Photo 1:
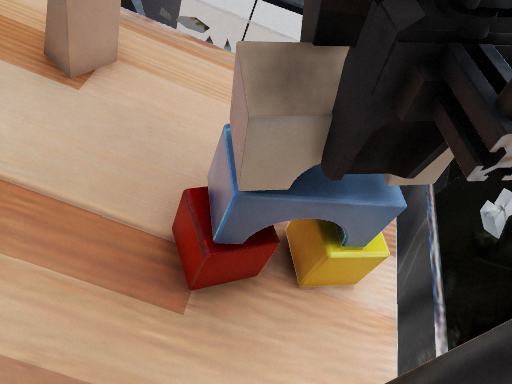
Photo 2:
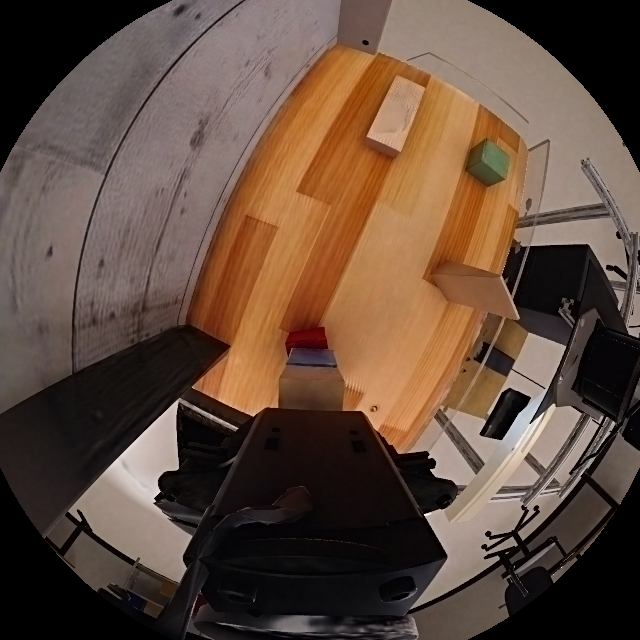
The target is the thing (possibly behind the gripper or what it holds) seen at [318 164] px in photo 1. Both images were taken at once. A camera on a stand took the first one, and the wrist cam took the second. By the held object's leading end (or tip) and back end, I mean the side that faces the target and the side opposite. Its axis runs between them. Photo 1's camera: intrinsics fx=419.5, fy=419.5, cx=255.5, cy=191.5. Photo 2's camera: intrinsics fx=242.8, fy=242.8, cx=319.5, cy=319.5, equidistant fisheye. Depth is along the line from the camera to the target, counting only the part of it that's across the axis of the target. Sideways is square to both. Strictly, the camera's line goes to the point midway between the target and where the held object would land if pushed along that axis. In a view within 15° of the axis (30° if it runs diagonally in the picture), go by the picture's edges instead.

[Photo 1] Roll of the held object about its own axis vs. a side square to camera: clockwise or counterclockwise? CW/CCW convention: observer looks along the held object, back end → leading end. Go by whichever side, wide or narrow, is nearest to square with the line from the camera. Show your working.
Across its leading end, its midline runs from [233, 153] to [418, 149]
Square to the camera, that would run from [240, 119] to [423, 185]
So it's rolled about 28° counterclockwise
Final answer: counterclockwise

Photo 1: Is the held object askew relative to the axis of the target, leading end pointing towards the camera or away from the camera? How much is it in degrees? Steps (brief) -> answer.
If it were straight, the held object would be seen about 51° from end-on
It's seen about 45° from end-on
Its back end leans 51 - 45 = 6° towards the camera, so its leading end points away from the camera
Final answer: away, 6°

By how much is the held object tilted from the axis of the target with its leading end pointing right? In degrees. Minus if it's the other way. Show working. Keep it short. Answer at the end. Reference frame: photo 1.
Leading end at [329, 151]
10 mm back along its center line: [337, 129]
If it were straight, that would be at [343, 129]
The difference has a component of 5.2 px left
At about 3.36 px/mm, that's 5.2 / 3.36 = 1.5 mm
Its back end leans asin(1.5 / 10) = 9° that way, so its leading end points right
Final answer: 9

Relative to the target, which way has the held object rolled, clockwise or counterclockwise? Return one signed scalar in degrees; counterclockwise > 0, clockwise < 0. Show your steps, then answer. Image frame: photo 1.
Across its leading end, its midline runs from [233, 153] to [418, 149]
Matched to the target, that would run from [233, 154] to [417, 148]
So it's rolled about 1° clockwise
Final answer: -1
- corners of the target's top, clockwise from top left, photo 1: [225, 121], [383, 141], [410, 206], [234, 194]
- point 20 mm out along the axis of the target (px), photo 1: [346, 121]
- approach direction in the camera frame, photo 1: [-0.30, 0.58, 0.76]
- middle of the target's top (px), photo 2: [310, 409]
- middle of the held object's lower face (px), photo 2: [309, 416]
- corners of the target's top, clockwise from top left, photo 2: [286, 362], [337, 365], [330, 447], [286, 445]
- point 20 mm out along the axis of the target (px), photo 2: [309, 429]
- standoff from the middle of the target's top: 6.8 mm
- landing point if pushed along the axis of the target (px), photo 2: [309, 410]
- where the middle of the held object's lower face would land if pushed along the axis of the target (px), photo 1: [320, 164]

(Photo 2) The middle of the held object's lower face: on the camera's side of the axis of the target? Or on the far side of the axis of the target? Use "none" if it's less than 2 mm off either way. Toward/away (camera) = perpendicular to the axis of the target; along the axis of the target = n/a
none
